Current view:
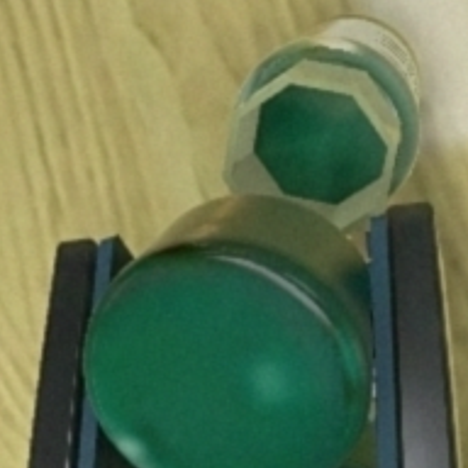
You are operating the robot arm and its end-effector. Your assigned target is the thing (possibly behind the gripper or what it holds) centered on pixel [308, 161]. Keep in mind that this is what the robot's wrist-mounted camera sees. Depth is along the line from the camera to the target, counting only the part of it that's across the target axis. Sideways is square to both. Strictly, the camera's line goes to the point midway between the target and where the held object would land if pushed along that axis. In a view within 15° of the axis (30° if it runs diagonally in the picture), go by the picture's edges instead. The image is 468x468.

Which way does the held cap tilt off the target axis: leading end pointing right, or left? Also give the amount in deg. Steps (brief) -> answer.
Leading end at (256, 312)
20 mm back along its center line: (226, 376)
If it were straight, that would be at (226, 376)
The difference has a component of 0.6 px left
At about 8.38 px/mm, that's 0.6 / 8.38 = 0.1 mm
Its tail end leans asin(0.1 / 20) = 0° that way
So: 0°
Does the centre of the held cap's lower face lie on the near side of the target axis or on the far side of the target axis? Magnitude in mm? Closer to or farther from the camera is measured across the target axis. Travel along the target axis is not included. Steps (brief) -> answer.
Leading end at (256, 312), target at (308, 161)
Gap along the axis ≈ 25.2 mm
Pushed straight on, it lands at (284, 253)
Its miss has a component of 93.4 px to the far side
Scale that way ≈ 5.86 px/mm
Offset = 93.4 / 5.86 = 15.9 mm
So: 15.9 mm to the far side
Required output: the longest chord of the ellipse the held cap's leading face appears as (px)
245
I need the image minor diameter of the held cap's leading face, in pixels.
221
